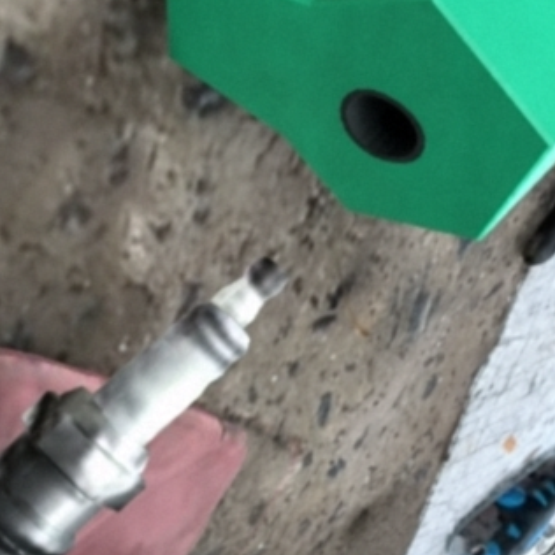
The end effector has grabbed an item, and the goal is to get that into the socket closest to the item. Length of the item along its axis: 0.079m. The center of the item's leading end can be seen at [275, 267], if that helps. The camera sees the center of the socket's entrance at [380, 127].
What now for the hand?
Tilt the item's rear end 11° to the near side, pivoting on its leading end. Shift the item 4 mm left and 6 mm to the far side. Then guide it straight in.
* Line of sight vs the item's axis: 77°
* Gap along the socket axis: 33 mm
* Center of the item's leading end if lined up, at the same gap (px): [245, 263]
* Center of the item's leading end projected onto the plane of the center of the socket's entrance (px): [418, 123]
